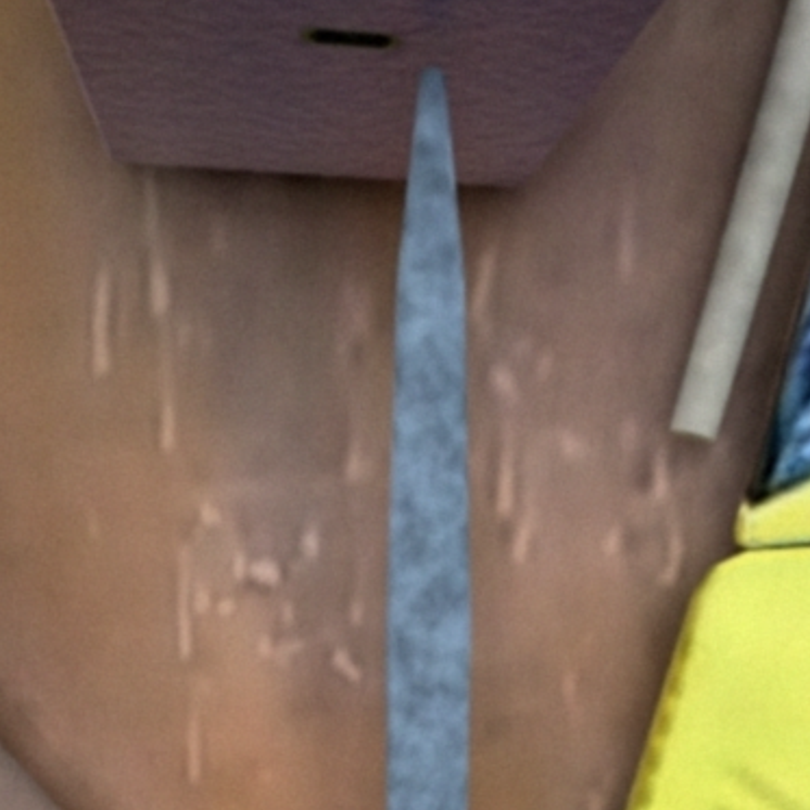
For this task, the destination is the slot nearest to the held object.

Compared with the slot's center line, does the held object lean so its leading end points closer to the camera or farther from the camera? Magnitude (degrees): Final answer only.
10° farther

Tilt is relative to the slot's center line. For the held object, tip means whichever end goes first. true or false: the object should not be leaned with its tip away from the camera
true

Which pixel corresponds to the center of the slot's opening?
[350, 38]

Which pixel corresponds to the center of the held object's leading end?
[432, 75]

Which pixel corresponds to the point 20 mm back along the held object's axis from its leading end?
[430, 408]

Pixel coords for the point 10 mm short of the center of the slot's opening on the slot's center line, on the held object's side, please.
[352, 223]

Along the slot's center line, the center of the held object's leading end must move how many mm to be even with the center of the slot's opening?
1.9 mm

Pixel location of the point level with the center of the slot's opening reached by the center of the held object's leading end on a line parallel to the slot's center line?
[432, 38]

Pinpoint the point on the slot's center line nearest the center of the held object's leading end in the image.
[351, 75]

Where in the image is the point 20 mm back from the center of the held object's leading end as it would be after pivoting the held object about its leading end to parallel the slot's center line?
[426, 417]
